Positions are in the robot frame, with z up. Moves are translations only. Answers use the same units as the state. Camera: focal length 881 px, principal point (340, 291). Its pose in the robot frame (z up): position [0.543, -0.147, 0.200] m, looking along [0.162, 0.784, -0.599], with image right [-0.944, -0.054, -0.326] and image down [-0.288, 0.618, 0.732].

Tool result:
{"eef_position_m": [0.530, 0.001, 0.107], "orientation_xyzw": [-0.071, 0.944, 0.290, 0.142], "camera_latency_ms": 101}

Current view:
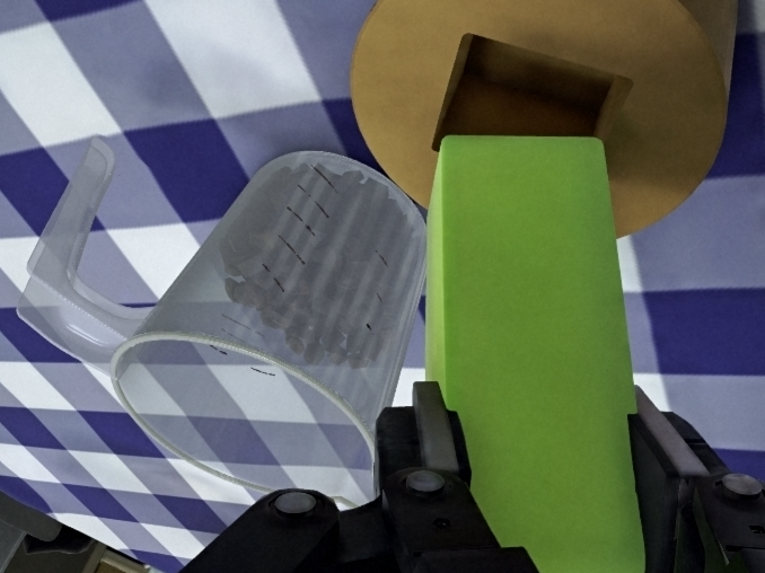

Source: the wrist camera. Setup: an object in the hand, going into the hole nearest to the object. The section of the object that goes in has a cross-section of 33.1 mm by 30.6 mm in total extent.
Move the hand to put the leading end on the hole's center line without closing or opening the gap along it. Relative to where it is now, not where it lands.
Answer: [0.000, 0.000, 0.000]
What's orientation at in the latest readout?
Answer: [-0.071, 0.944, 0.290, 0.142]
